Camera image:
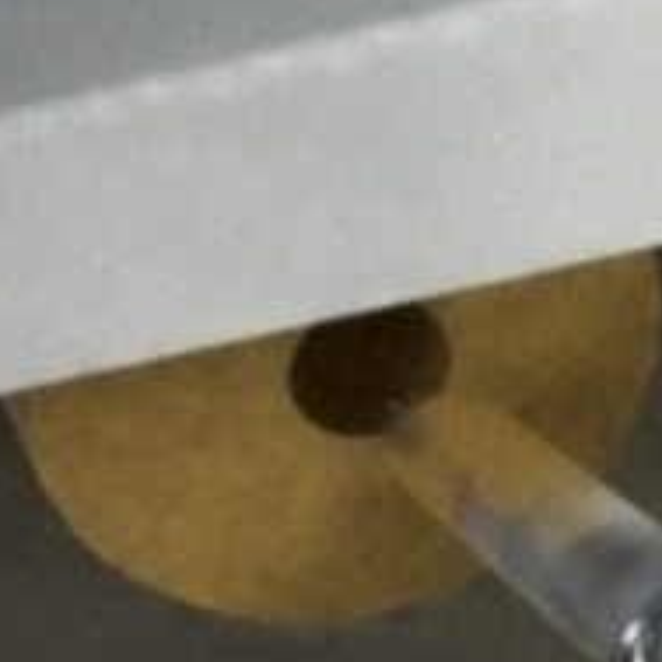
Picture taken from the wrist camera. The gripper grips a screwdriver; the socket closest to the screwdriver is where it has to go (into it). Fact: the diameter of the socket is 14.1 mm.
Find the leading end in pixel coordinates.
(399, 405)
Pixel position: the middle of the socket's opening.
(371, 368)
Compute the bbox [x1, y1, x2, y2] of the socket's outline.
[288, 298, 450, 436]
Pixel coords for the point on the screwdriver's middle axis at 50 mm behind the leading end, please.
(629, 590)
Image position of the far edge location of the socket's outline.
(409, 422)
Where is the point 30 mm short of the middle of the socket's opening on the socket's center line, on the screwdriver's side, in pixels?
(497, 548)
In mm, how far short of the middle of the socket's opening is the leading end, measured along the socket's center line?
6 mm
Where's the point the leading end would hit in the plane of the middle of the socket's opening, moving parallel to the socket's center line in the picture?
(375, 371)
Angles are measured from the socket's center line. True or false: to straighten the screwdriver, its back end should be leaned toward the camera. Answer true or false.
false
